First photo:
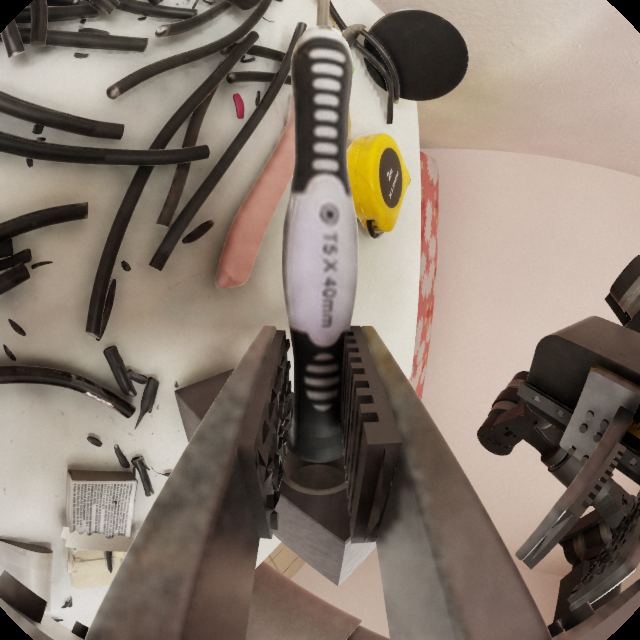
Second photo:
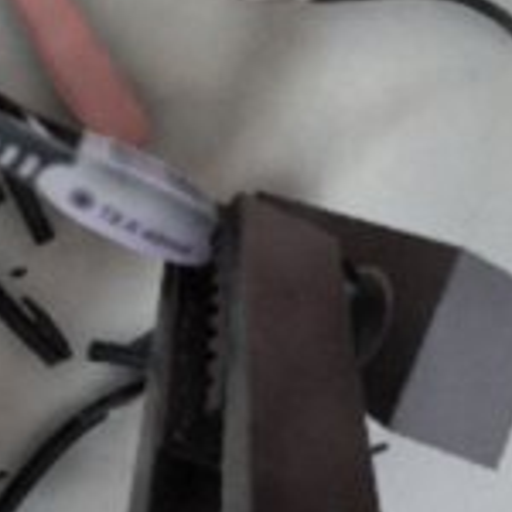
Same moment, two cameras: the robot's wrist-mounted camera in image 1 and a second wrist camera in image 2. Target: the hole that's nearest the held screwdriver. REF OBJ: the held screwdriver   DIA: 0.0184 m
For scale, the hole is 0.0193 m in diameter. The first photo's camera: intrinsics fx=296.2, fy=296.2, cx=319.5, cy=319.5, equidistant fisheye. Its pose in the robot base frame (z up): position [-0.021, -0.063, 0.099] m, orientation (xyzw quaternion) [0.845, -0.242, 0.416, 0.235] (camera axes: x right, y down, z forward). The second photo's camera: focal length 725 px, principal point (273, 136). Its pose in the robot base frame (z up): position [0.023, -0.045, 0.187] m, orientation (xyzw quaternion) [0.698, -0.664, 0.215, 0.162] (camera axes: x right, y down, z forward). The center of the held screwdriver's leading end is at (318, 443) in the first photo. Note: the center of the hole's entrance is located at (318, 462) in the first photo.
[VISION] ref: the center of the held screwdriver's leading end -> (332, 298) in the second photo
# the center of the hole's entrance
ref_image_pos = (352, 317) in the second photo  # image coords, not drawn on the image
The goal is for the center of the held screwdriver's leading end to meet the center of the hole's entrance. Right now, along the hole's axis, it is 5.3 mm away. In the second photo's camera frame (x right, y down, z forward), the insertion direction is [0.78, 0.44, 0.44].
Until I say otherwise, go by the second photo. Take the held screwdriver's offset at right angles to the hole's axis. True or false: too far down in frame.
False
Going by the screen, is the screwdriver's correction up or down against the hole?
The correction is down on the screen.
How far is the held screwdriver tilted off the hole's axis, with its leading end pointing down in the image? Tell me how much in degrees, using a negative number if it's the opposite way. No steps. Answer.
1.1
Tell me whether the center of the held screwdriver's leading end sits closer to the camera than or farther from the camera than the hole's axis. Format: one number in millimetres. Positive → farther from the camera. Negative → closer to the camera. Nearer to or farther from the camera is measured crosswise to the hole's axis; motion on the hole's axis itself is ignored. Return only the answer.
1.7
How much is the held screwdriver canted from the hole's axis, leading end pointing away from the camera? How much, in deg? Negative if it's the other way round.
-1.0
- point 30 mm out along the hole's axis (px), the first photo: (319, 368)
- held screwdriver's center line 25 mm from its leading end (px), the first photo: (319, 360)
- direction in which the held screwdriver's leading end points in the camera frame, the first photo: [-0.01, 0.95, 0.30]
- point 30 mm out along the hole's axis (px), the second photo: (235, 263)
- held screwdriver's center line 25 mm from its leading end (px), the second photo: (234, 250)
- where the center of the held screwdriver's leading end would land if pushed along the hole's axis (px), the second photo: (351, 307)
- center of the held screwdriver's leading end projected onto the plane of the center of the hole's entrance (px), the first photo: (318, 456)
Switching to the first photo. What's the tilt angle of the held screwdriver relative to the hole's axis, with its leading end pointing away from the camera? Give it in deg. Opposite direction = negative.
-1.5
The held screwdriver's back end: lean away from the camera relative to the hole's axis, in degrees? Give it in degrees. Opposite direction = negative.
1.5
